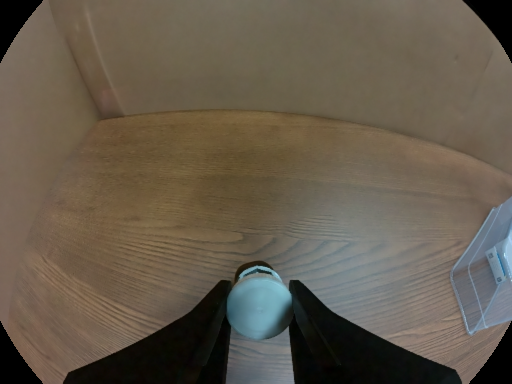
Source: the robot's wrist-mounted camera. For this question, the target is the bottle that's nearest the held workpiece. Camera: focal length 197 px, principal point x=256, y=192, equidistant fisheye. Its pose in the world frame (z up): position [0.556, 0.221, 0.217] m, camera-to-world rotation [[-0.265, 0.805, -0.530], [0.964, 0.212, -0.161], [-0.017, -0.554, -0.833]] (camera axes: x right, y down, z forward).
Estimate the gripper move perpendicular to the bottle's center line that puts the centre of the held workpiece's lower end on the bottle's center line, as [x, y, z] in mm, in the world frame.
[-8.1, -2.6, 0.0]

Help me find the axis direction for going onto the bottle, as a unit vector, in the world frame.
[0.00, 0.00, -1.00]

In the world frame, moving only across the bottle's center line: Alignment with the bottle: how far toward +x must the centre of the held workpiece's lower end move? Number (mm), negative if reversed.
-8.1

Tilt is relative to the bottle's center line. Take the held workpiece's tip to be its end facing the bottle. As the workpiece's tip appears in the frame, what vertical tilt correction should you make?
Tip tilted down

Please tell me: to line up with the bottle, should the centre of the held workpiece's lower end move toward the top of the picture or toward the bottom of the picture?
up

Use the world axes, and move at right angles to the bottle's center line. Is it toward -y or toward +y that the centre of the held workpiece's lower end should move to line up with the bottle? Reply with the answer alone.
-y

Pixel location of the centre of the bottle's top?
x=258, y=287

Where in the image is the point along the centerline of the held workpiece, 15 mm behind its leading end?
x=259, y=309

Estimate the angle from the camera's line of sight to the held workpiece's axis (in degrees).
13°

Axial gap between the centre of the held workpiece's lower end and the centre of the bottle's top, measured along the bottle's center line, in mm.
Hard to tell from nearly end-on: roughly 0 to 12 mm. A look from the side would help.

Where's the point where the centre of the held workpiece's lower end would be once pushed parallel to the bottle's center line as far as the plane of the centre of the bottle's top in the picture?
x=259, y=302

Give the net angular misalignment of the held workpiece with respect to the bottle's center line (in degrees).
14°
